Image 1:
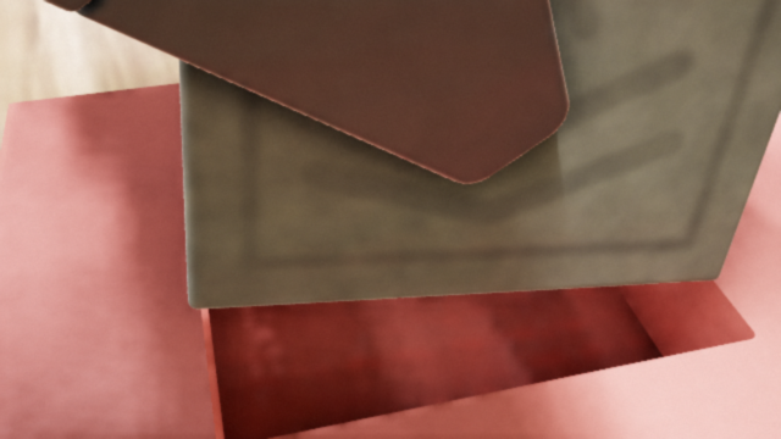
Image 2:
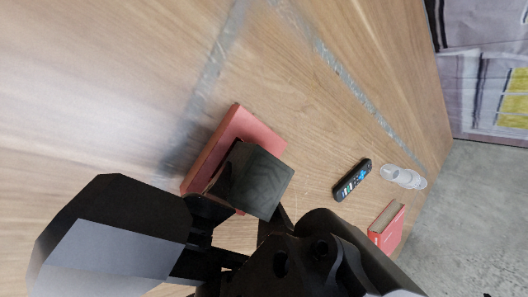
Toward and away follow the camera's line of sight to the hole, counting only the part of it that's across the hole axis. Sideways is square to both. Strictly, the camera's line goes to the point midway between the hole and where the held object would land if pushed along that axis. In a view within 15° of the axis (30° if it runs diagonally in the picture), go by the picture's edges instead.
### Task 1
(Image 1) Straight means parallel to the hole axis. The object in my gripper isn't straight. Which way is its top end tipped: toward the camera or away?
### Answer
Away from the camera.
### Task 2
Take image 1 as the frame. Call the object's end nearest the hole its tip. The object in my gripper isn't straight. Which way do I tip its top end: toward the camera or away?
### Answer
Toward the camera.
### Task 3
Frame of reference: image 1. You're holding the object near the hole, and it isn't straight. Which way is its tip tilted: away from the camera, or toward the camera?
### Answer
toward
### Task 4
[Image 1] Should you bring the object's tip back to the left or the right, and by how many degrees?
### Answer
The right, 4°
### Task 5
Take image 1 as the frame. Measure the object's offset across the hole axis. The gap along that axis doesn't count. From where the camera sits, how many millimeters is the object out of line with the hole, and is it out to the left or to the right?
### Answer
2 mm, to the left
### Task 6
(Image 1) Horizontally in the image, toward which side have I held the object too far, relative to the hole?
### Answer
The left.
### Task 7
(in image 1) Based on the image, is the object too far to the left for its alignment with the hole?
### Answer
Yes
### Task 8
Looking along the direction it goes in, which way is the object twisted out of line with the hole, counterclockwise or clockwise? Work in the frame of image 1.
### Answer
It's twisted 2° clockwise out of line.
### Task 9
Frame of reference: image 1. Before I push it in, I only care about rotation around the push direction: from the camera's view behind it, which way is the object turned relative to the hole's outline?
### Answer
Clockwise
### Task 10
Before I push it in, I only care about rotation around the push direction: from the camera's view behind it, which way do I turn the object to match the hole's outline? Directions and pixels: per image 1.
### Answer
Counterclockwise
